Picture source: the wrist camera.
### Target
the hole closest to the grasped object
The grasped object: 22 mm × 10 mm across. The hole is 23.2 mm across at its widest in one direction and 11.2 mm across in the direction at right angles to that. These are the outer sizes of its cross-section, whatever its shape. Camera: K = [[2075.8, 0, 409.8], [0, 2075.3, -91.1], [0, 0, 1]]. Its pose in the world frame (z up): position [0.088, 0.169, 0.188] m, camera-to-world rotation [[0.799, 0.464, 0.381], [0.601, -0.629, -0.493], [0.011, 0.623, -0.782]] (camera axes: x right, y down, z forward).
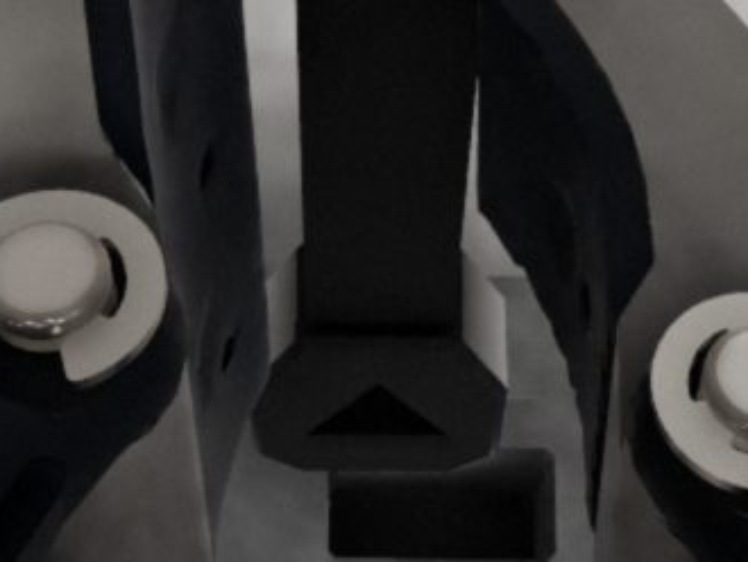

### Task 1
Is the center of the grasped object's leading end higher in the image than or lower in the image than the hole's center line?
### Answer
higher
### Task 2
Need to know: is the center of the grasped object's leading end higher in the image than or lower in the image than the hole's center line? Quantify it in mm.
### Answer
3.3 mm higher
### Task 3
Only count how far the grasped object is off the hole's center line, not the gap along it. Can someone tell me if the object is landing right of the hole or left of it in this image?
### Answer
It's landing left of it.
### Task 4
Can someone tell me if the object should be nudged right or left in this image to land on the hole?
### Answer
It should be nudged right.
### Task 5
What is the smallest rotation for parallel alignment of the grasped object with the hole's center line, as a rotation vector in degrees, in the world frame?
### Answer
[9, 7, 0]
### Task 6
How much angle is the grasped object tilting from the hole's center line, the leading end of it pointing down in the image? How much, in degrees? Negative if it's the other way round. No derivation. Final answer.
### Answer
11
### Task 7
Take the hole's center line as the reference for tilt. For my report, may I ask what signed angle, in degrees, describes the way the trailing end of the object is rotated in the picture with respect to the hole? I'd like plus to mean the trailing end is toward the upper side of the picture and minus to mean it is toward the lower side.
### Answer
+11°
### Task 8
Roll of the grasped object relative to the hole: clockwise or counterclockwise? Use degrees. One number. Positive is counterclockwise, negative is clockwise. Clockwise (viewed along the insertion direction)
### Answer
1
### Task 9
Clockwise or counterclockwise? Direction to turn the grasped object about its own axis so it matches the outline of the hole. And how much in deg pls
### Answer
1 degree clockwise
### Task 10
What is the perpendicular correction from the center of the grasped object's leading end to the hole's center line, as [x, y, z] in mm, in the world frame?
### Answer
[6.7, 3.0, 3.0]
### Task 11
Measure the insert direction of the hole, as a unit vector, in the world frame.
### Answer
[0.52, -0.74, -0.43]
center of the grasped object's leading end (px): (375, 422)
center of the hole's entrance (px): (441, 502)
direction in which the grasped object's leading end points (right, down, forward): [-0.03, 0.60, 0.80]
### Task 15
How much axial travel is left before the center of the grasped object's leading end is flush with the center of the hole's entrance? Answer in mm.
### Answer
Can't tell exactly from nearly end-on: about 15 to 38 mm. A look from the side would settle it.
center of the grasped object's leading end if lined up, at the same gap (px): (453, 459)
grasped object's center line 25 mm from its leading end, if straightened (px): (381, 357)
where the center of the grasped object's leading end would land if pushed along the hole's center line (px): (371, 468)
